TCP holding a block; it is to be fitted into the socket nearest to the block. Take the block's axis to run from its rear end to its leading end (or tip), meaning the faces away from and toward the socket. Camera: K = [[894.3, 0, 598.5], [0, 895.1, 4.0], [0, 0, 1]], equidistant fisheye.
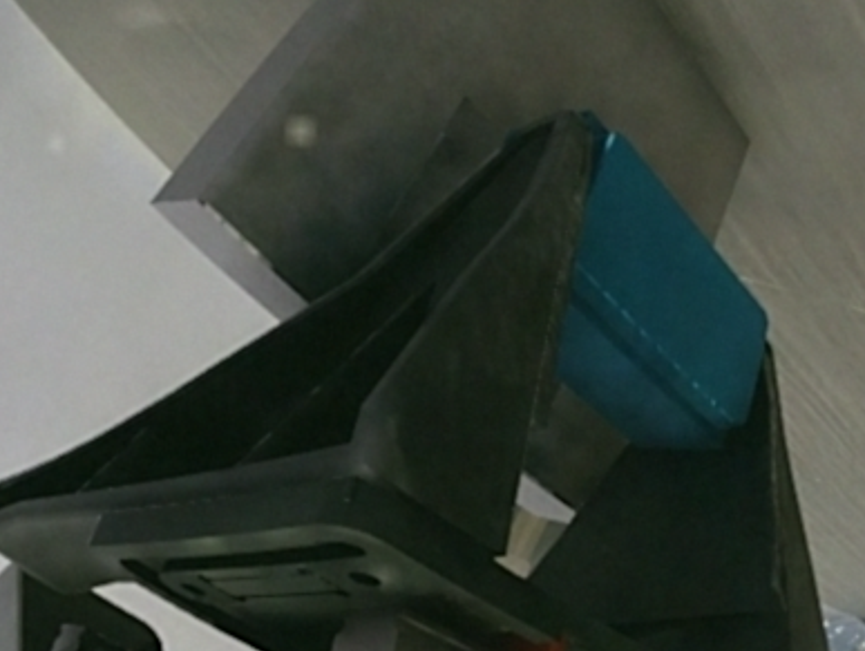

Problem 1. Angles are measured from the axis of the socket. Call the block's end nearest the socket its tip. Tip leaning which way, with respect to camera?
Toward the camera.

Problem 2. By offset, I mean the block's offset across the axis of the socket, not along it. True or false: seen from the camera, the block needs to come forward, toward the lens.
True

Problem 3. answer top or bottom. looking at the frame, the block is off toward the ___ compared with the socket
bottom

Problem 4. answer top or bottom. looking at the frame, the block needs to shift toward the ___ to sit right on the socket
top

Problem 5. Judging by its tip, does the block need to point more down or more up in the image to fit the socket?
up

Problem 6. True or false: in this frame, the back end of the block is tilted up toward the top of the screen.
True
